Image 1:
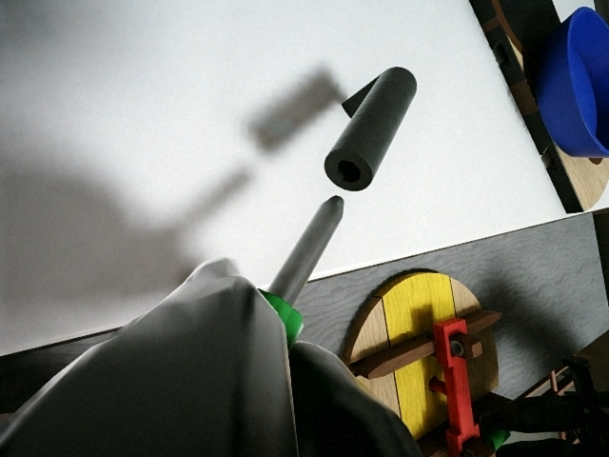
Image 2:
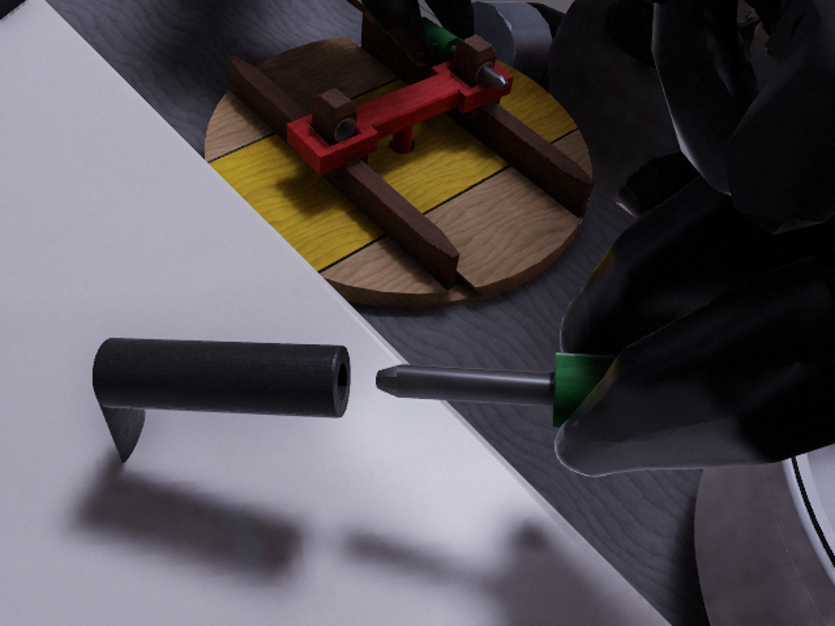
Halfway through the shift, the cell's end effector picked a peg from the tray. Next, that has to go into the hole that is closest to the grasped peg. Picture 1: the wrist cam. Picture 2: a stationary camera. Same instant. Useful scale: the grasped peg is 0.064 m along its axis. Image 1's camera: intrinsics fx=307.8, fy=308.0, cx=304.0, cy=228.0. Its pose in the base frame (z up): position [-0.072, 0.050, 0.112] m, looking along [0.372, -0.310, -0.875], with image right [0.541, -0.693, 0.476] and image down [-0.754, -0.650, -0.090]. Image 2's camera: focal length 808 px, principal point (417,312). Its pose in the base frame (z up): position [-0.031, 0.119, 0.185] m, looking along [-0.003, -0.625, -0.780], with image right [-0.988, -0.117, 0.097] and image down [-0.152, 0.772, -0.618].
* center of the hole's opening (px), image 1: (347,171)
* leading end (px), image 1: (338,199)
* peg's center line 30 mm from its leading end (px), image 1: (291,278)
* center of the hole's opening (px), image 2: (342,381)
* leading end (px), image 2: (377,379)
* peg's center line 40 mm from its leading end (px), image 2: (560,389)
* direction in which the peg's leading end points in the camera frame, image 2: [-0.99, -0.04, 0.16]
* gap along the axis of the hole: 6.5 mm
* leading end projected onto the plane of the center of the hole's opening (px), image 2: (348,378)
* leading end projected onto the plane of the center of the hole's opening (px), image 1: (346,185)

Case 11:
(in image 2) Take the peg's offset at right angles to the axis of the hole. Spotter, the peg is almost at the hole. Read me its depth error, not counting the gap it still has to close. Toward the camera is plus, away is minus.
-5.7 mm

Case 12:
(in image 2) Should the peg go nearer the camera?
Yes

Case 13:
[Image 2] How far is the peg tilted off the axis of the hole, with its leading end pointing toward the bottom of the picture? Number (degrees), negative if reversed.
-1
